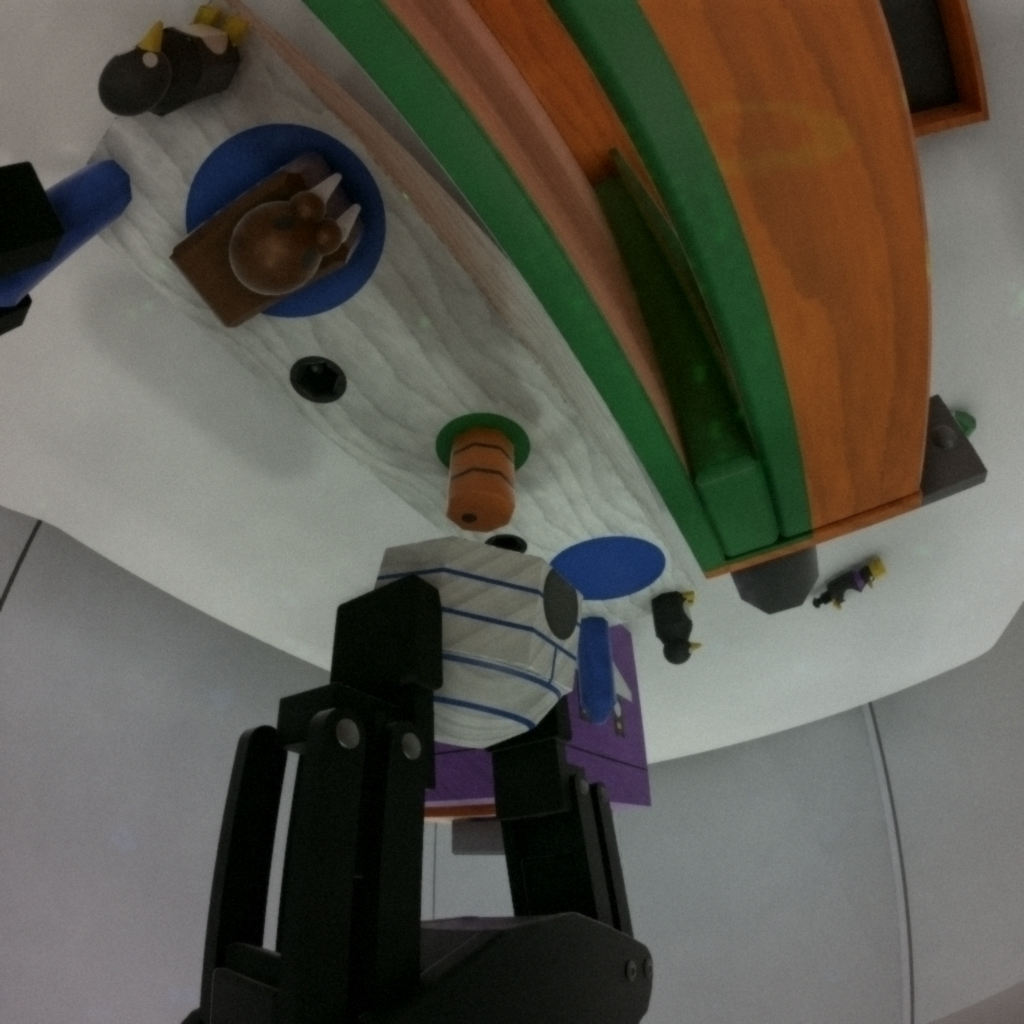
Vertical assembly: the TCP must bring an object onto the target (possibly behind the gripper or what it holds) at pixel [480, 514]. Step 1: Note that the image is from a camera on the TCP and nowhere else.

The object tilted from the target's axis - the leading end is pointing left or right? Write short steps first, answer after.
Leading end at [479, 587]
30 mm back along its center line: [449, 736]
If it were straight, that would be at [477, 736]
The difference has a component of 28.0 px left
At about 5.71 px/mm, that's 28.0 / 5.71 = 4.9 mm
Its tail end leans asin(4.9 / 30) = 9° that way, so its leading end points right
=> Right

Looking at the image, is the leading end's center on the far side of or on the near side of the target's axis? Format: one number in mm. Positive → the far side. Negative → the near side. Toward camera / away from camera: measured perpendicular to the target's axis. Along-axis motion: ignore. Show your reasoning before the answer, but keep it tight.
Leading end at [479, 587], target at [480, 514]
Gap along the axis ≈ 21.1 mm
Pushed straight on, it lands at [481, 504]
Its miss has a component of 9.8 px to the near side
Scale that way ≈ 2.79 px/mm
Offset = 9.8 / 2.79 = 3.5 mm
=> -3.5

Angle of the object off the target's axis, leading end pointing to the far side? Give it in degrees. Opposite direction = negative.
-7

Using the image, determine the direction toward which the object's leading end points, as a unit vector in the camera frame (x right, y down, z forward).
[0.15, -0.84, 0.52]
